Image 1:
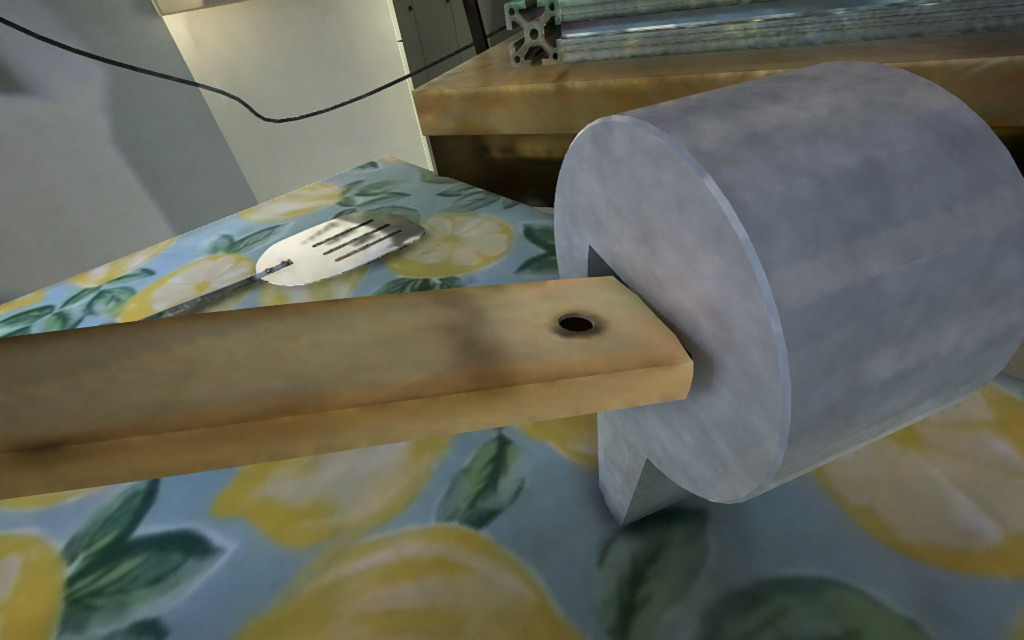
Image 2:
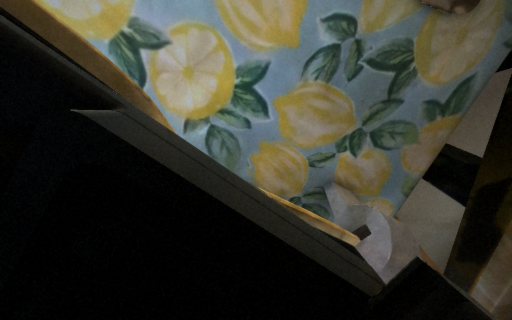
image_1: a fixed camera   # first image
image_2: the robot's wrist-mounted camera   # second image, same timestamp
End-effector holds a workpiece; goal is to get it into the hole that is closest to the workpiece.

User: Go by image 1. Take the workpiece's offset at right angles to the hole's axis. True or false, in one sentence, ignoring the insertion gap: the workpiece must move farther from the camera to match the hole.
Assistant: True, it must move farther from the camera.
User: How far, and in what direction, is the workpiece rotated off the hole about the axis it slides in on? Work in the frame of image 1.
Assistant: 11.1 degrees counterclockwise
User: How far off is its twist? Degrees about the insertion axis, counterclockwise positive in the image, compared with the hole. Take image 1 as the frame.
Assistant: +11.1
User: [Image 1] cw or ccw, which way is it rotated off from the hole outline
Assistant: ccw
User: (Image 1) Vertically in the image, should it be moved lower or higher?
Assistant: Higher
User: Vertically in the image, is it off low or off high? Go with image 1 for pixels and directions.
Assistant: Low
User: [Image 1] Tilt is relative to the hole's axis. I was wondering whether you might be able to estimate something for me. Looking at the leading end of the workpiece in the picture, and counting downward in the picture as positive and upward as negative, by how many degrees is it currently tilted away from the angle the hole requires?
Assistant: +11.9°
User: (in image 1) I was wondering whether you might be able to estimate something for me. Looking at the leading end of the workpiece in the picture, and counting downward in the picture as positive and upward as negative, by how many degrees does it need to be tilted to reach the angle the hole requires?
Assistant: -11.9°
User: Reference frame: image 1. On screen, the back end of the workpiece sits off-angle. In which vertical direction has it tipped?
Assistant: Up
